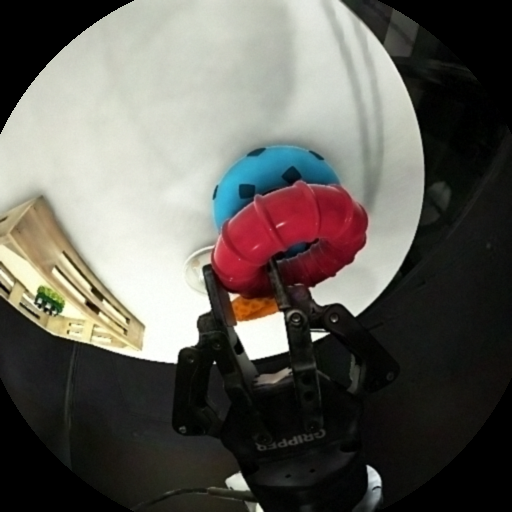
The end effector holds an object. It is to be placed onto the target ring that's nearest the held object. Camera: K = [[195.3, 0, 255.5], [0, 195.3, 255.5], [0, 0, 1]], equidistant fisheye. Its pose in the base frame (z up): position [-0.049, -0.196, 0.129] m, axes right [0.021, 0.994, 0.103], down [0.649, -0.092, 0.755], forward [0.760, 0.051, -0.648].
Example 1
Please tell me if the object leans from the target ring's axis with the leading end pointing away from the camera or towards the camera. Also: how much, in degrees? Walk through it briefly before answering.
If it were straight, the object would be seen about 45° from end-on
It's seen about 56° from end-on
Its tail end leans 56 - 45 = 11° away from the camera, so its leading end points towards the camera
Final answer: Towards, 11 degrees
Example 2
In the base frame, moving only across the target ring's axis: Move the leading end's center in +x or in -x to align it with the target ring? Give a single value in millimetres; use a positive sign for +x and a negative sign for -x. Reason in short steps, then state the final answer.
Move right ≈ 1.3 mm, along [-0.31, 0.95, 0.00]
Move away from the camera ≈ 0.8 mm, along [0.95, 0.31, 0.00]
x: 1.3 × -0.31 + 0.8 × 0.95 = 0.4 mm
Final answer: 0.4
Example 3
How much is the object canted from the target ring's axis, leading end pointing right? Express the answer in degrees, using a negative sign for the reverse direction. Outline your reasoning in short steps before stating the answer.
Leading end at [286, 234]
20 mm back along its center line: [297, 261]
If it were straight, that would be at [293, 258]
The difference has a component of 3.0 px right
At about 1.73 px/mm, that's 3.0 / 1.73 = 1.7 mm
Its tail end leans asin(1.7 / 20) = 5° that way, so its leading end points left
Final answer: -5
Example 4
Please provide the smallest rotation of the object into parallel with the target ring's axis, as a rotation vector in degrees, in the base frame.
[8, -9, 0]
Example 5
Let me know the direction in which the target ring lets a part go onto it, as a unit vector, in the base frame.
[0.00, 0.00, -1.00]
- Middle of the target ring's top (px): [284, 223]
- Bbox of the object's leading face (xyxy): [220, 182, 343, 269]
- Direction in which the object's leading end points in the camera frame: [-0.24, -0.82, 0.51]
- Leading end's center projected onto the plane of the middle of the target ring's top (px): [282, 223]
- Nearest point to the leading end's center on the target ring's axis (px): [288, 234]
